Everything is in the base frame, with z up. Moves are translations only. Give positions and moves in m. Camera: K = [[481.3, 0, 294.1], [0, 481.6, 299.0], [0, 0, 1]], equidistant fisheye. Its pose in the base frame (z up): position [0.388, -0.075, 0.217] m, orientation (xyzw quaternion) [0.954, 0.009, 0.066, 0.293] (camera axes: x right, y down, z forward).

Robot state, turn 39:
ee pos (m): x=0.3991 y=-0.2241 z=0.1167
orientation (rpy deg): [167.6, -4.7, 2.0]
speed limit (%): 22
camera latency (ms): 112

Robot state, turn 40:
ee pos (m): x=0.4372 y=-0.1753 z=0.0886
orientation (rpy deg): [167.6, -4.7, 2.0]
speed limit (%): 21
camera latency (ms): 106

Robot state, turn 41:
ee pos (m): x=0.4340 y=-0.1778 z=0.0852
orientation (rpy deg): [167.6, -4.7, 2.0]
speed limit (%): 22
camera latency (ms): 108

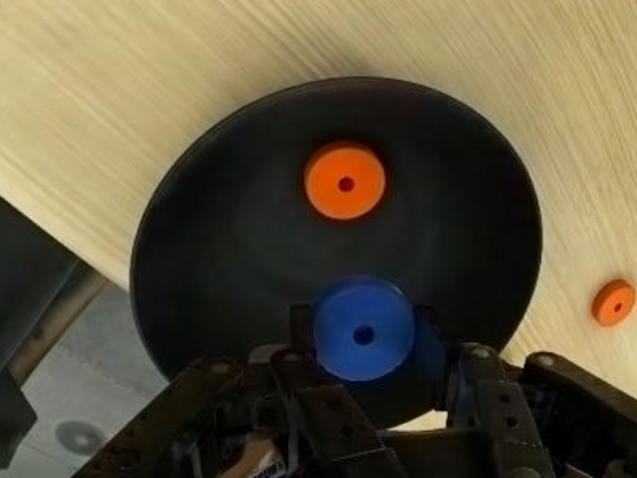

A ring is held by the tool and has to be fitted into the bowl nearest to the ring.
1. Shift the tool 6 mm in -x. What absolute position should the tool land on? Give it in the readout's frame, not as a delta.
x=0.4280 y=-0.1778 z=0.0852
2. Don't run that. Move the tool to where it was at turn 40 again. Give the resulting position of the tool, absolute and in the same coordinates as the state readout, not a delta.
x=0.4372 y=-0.1753 z=0.0886
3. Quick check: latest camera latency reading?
108 ms
